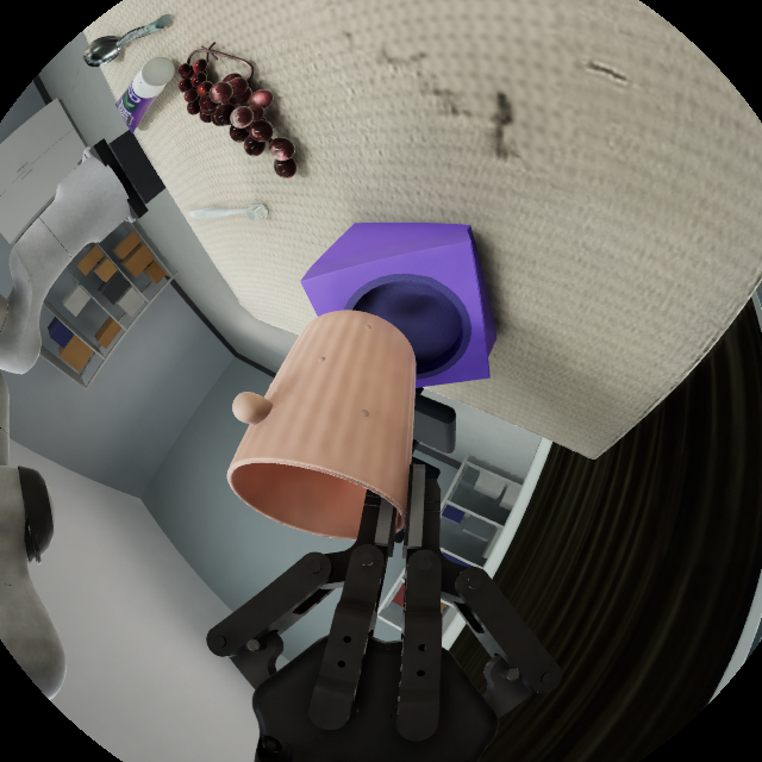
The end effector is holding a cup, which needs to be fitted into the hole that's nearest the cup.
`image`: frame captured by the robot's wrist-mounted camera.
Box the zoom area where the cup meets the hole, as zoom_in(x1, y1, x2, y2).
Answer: zoom_in(170, 260, 510, 600)
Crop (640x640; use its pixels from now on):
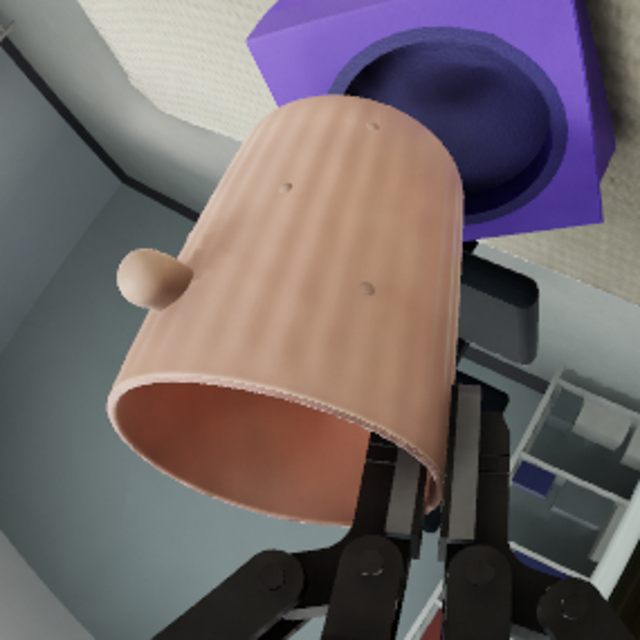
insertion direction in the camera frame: [0.12, -0.70, 0.70]
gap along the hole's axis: 34.7 mm
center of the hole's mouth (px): (443, 137)
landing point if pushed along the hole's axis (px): (366, 128)
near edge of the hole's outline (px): (466, 41)

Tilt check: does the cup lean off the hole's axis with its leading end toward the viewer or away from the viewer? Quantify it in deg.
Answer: 1° away
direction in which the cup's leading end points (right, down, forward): [0.13, -0.69, 0.71]
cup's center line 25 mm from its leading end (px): (332, 244)
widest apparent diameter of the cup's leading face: 226 px
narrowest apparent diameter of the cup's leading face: 168 px
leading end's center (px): (348, 189)

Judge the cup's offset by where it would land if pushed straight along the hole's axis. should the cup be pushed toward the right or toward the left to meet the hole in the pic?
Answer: toward the right

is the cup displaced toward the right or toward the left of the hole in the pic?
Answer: toward the left
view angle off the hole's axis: 36°

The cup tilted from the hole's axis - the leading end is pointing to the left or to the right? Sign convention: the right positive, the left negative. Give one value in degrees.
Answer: 1
